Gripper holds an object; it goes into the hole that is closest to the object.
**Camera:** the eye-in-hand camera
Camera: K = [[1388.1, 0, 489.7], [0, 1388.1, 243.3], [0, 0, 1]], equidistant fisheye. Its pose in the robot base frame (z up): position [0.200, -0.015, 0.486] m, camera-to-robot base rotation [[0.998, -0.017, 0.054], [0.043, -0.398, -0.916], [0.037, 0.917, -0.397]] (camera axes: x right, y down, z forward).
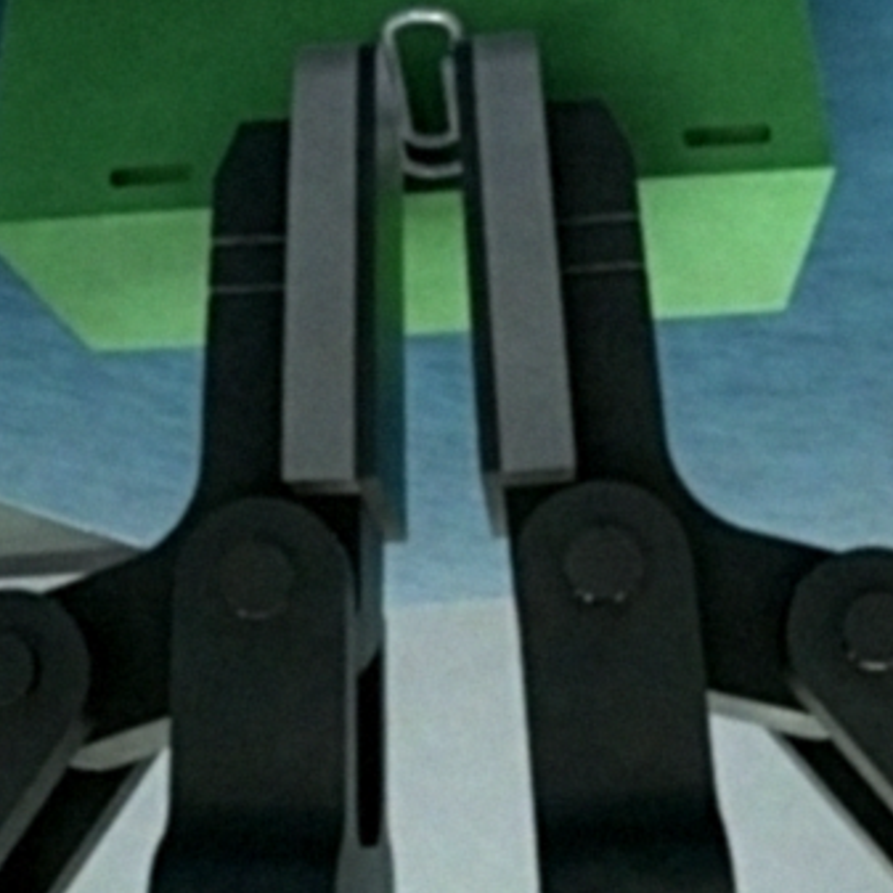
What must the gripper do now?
Move the object 2.2 mm farther from the camera. Then guide it straight in.
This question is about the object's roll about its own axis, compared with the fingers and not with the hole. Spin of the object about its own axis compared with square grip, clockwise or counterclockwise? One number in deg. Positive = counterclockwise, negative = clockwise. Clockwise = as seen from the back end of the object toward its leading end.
0
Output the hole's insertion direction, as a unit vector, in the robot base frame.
[0.11, -0.99, 0.00]
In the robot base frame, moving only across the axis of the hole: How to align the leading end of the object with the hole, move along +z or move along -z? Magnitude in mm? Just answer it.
2.2 mm -z
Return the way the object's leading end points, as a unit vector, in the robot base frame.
[0.08, -1.00, 0.00]
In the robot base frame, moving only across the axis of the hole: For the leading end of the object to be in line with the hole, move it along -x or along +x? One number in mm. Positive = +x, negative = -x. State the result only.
-0.4
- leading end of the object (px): [438, 173]
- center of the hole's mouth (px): [434, 154]
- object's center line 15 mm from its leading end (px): [425, 97]
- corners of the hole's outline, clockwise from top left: [389, 147], [478, 141], [479, 161], [390, 167]
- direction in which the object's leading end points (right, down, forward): [0.04, 0.40, 0.92]
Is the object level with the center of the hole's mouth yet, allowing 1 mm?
yes
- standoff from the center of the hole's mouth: 0.2 mm
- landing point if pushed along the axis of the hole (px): [438, 174]
